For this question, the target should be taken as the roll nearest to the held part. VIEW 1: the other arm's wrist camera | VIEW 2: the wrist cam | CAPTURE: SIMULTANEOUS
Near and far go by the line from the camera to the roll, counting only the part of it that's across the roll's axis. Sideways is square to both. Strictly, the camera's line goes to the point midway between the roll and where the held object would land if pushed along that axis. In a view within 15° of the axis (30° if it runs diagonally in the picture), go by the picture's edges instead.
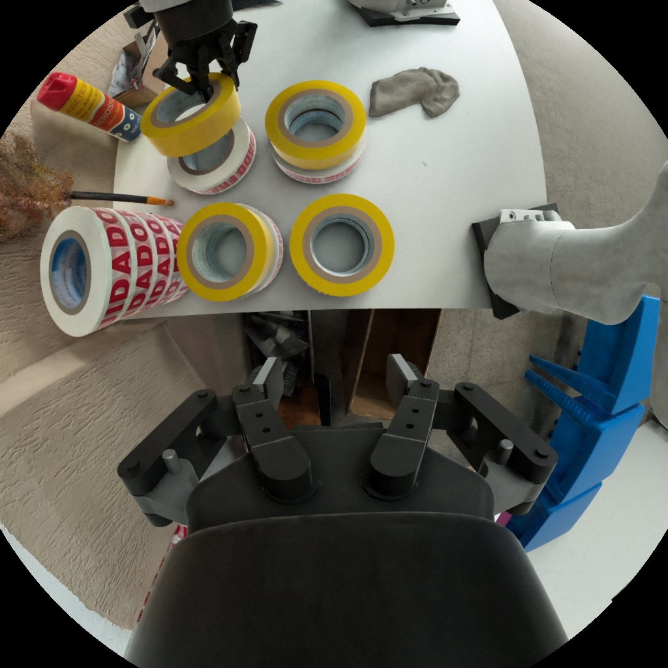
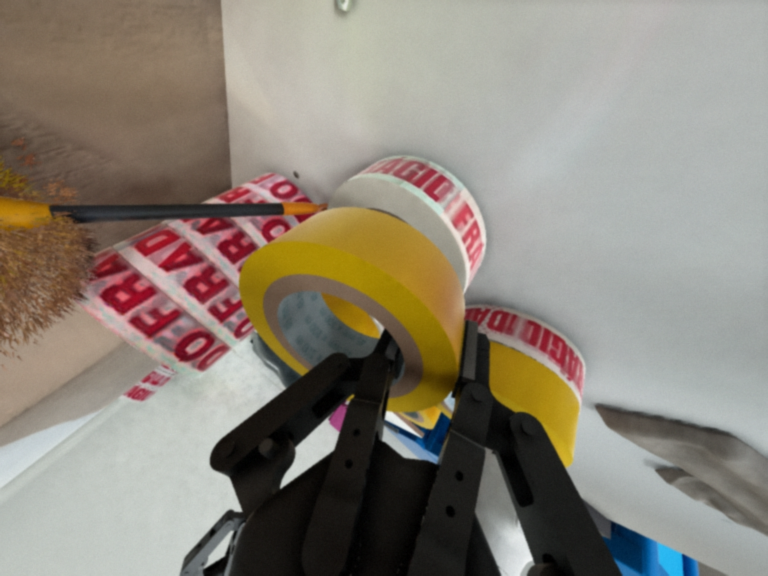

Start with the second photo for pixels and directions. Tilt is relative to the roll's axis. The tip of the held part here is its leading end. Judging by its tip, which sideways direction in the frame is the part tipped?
Left
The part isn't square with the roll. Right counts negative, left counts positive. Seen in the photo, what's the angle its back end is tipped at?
-6.1°
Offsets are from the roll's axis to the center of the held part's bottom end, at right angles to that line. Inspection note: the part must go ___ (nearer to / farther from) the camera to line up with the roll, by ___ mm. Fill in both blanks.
Farther from, 18.1 mm
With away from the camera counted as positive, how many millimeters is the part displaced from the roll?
-18.1 mm
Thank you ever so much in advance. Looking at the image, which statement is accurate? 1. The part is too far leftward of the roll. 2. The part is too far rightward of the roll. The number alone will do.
2
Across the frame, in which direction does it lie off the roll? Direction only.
right
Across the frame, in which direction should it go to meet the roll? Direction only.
left
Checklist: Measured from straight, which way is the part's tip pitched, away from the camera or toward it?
The tip is pitched 16.9° away from the camera.
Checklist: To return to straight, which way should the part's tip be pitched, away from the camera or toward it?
The tip should be pitched 16.9° toward the camera.
